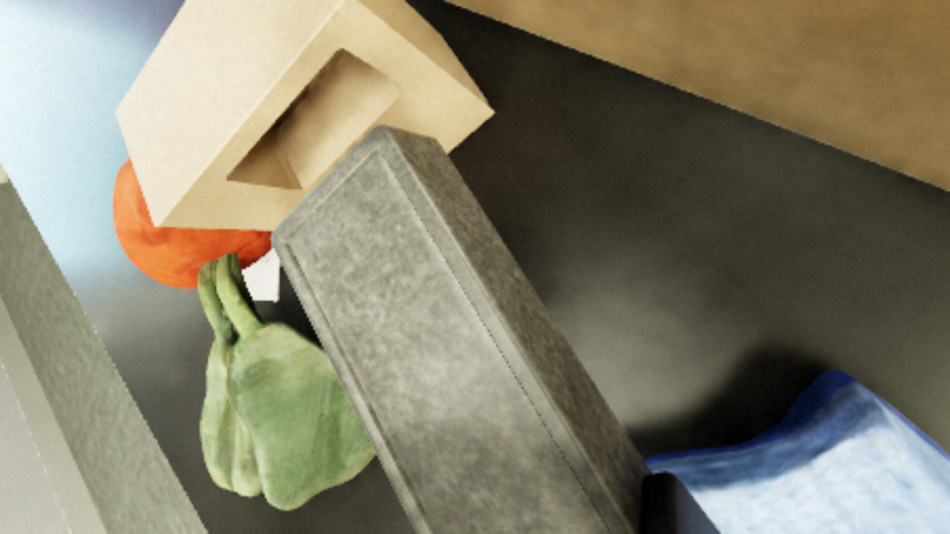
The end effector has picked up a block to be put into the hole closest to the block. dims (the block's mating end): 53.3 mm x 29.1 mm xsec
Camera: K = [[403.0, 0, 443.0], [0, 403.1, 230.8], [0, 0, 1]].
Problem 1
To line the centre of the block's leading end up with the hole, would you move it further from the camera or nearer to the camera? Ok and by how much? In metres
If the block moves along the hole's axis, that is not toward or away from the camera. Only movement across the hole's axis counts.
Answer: nearer, 0.001 m
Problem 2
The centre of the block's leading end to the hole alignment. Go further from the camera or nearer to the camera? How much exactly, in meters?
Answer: nearer, 0.001 m
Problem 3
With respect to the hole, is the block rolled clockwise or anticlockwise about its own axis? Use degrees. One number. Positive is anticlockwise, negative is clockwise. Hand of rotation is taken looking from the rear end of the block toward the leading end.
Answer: 3
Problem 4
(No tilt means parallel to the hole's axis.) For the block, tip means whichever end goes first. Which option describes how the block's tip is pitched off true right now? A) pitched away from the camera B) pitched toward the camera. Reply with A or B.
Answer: B
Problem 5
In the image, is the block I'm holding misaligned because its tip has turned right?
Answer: No
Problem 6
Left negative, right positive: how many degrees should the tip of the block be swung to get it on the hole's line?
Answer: 2°
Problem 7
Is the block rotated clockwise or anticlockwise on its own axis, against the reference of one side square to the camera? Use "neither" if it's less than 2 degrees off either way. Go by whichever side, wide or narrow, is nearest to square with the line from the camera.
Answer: anticlockwise
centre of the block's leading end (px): (352, 184)
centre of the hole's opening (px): (318, 132)
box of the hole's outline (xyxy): [223, 45, 407, 191]
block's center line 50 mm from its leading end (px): (436, 331)
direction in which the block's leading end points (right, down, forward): [-0.51, -0.83, 0.21]
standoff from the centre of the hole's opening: 0.021 m
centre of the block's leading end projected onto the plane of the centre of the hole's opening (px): (324, 132)
